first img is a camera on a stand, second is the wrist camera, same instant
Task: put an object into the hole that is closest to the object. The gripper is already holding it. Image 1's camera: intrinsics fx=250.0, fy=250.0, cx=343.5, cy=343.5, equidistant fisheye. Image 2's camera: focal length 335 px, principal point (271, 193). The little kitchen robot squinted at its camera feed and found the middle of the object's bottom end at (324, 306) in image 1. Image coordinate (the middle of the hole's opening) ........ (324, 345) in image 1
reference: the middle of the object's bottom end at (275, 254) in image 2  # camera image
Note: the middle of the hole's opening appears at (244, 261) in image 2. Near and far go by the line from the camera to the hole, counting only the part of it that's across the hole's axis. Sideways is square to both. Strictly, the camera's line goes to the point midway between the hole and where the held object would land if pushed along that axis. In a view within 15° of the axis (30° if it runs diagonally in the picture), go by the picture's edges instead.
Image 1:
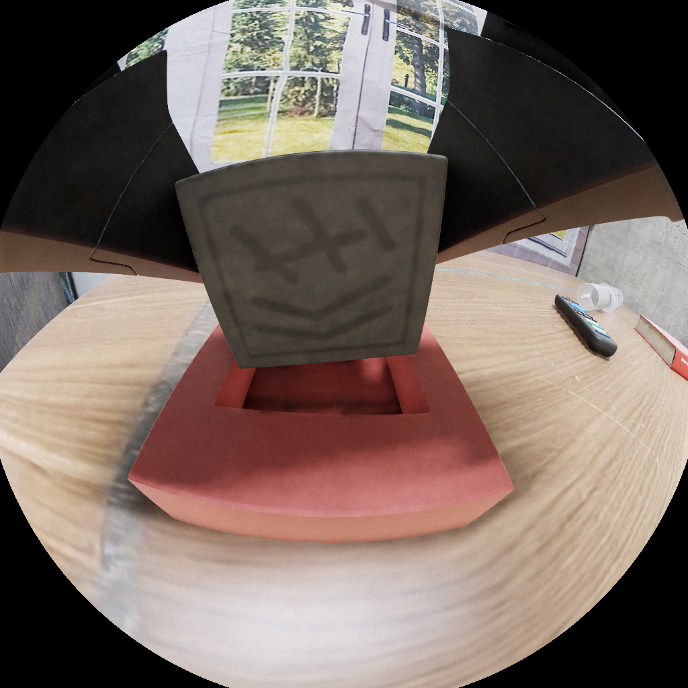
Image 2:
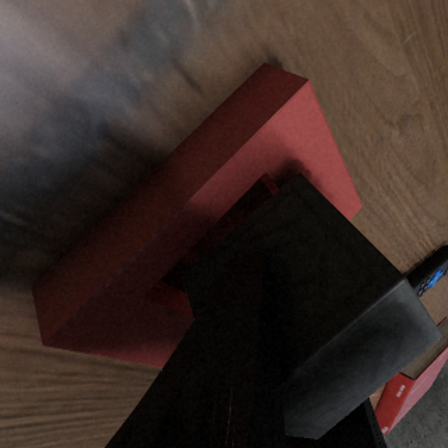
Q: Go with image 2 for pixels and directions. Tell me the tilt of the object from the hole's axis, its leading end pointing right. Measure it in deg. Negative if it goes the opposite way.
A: 10
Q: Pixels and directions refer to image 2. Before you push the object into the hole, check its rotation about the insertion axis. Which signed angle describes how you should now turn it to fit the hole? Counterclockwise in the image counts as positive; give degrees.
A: -3°
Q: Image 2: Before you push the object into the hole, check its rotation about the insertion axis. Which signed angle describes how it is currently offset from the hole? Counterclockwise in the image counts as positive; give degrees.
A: +3°
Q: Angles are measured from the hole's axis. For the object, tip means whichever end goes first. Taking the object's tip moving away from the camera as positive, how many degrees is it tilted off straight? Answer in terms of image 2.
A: 6°
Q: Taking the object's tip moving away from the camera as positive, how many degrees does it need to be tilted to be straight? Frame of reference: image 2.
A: -6°
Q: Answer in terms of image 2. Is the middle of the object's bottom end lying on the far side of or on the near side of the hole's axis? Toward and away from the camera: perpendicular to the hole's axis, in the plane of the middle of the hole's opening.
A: near side
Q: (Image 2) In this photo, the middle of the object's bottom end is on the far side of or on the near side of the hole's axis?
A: near side
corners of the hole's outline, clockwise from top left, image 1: (263, 305), (388, 310), (431, 413), (213, 405)
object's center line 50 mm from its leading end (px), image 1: (312, 160)
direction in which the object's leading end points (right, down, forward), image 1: [0.03, 0.73, 0.69]
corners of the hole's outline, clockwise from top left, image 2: (265, 171), (315, 237), (227, 331), (143, 297)
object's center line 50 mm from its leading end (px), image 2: (349, 368)
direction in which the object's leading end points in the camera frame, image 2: [-0.42, -0.52, 0.74]
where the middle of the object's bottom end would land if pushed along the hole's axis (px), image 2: (262, 241)
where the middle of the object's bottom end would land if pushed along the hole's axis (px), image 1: (323, 328)
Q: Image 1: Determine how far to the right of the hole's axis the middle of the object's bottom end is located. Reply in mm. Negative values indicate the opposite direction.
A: -0.5
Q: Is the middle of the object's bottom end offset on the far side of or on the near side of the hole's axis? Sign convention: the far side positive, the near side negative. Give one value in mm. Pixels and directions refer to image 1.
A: 11.3
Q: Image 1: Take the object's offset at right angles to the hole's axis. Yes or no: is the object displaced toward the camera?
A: No
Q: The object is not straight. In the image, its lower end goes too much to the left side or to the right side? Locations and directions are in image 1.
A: right
